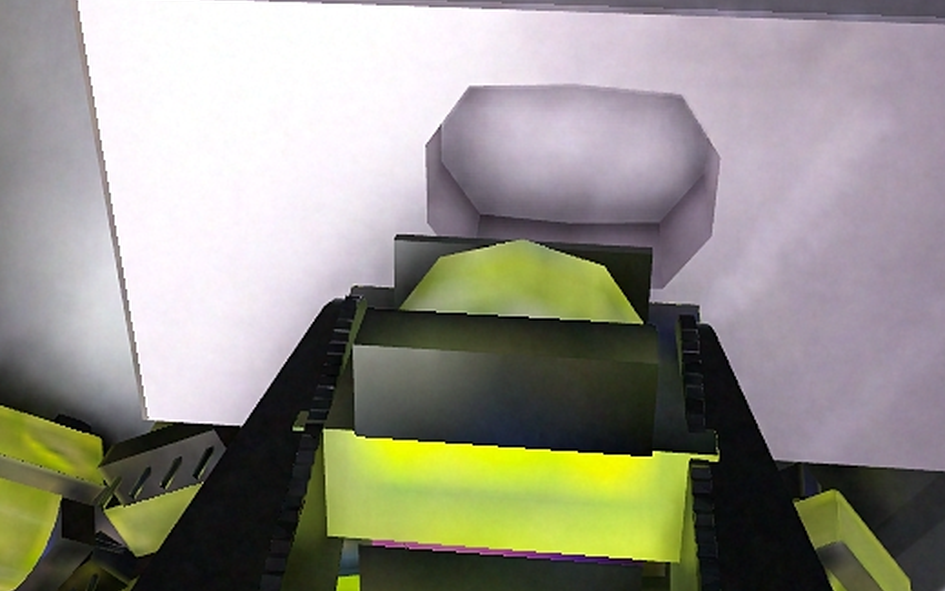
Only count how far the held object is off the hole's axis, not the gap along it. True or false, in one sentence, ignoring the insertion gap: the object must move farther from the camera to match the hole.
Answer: True, it must move farther from the camera.

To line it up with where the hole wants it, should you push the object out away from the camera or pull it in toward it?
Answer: Push out

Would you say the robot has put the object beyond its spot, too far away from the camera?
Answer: No

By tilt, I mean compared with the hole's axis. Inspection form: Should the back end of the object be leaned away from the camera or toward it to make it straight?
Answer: The back end should be leaned 8° away from the camera.

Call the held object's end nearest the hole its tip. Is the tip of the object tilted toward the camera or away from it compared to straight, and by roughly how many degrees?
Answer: Away from the camera, 8°

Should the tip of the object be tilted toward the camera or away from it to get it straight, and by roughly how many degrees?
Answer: Toward the camera, 8°

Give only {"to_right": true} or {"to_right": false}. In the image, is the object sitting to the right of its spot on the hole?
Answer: {"to_right": false}
